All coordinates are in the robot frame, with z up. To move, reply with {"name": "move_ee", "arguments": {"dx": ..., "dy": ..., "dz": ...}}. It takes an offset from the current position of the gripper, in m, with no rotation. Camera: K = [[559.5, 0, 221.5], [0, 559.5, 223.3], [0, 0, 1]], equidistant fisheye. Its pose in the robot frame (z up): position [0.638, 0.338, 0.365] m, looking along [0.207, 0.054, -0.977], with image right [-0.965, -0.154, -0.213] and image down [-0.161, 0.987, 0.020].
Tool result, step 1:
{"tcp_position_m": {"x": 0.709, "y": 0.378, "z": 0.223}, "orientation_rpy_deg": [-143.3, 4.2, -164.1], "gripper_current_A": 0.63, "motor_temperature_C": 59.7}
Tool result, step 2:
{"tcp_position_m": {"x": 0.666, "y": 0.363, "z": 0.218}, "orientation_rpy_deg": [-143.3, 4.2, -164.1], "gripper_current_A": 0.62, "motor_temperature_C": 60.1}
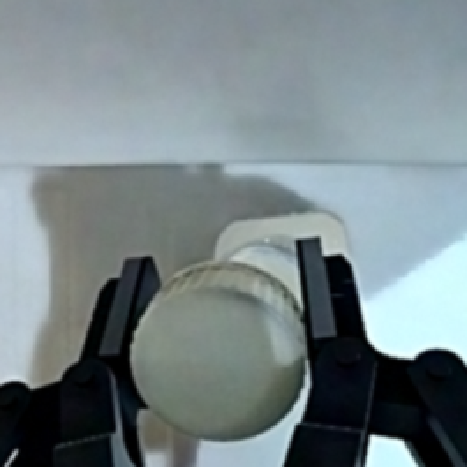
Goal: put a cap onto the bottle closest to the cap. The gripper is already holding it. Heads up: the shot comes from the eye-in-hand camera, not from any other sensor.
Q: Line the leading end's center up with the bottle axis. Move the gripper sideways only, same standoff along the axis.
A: {"name": "move_ee", "arguments": {"dx": -0.003, "dy": -0.003, "dz": 0.000}}
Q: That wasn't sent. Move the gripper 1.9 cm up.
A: {"name": "move_ee", "arguments": {"dx": 0.000, "dy": 0.000, "dz": 0.019}}
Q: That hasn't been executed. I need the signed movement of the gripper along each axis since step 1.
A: {"x": -0.043, "y": -0.015, "z": -0.005}
